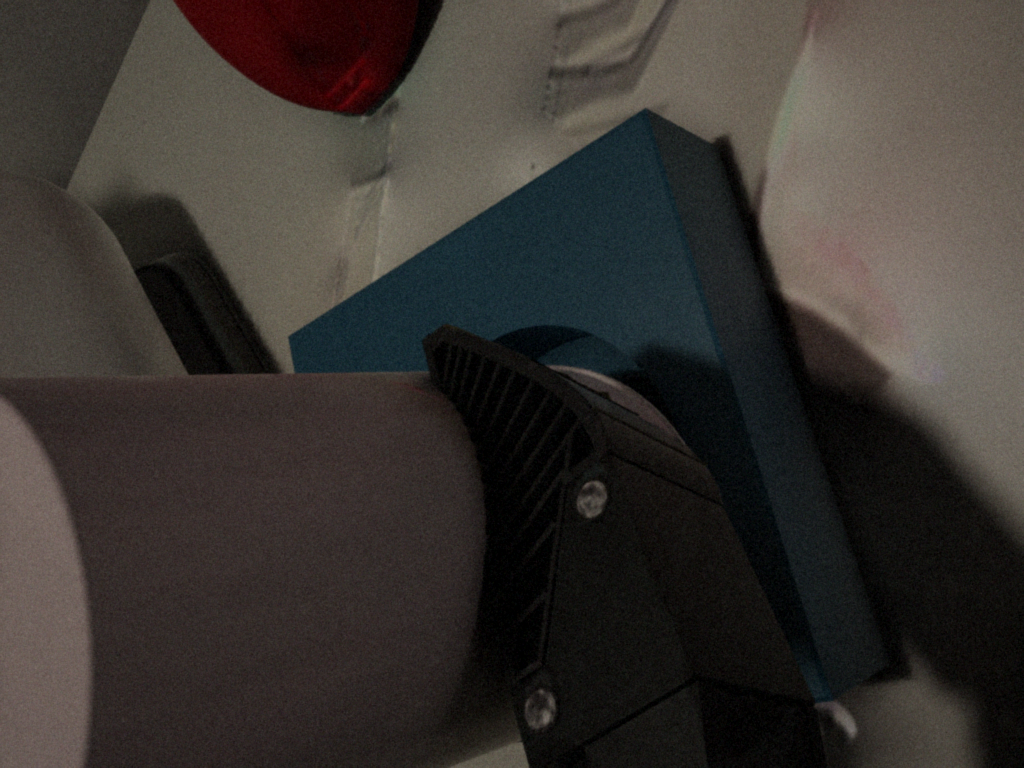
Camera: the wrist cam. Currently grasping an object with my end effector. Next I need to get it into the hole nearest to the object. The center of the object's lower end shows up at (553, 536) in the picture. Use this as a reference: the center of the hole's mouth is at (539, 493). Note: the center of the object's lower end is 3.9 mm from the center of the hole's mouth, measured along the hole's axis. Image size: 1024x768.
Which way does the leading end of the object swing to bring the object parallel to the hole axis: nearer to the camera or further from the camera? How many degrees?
nearer, 6°
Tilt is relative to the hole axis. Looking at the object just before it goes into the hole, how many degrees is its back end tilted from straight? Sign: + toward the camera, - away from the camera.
+6°
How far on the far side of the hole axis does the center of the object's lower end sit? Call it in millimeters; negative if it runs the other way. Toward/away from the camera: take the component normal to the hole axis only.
-5.3
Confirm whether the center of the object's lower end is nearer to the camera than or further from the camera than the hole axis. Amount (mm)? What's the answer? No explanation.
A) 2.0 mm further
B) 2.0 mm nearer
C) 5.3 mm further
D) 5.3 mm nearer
D
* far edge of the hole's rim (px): (421, 509)
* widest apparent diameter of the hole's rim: 343 px
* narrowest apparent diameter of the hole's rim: 268 px
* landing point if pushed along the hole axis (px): (564, 534)
